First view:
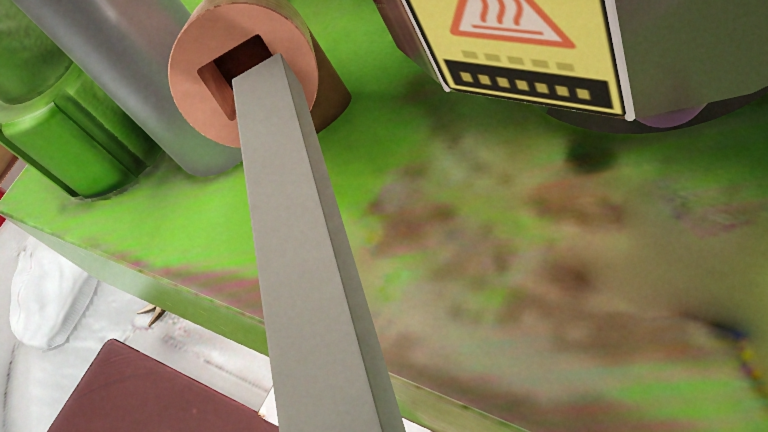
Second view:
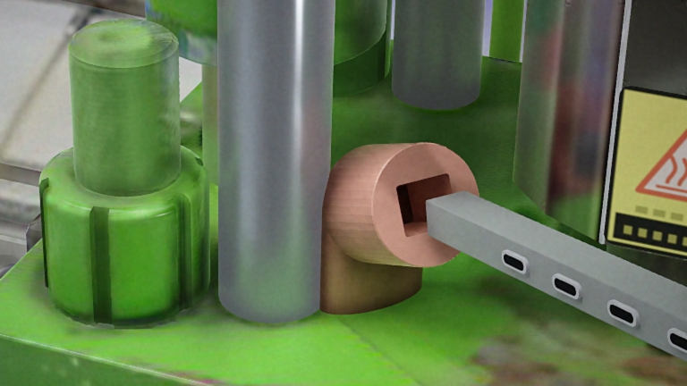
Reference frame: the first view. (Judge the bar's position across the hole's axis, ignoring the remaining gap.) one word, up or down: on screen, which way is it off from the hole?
down

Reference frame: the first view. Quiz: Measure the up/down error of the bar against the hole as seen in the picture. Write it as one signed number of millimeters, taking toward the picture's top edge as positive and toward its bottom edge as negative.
-0.8 mm

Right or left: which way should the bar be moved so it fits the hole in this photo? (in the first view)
left

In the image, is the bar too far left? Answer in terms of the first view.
No

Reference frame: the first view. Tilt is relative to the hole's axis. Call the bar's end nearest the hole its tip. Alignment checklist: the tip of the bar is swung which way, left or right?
left

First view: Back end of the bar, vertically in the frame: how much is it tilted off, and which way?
12°, down

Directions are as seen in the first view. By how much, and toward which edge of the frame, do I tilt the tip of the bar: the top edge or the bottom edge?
12° toward the bottom edge

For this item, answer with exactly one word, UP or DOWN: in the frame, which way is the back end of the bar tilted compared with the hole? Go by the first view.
DOWN
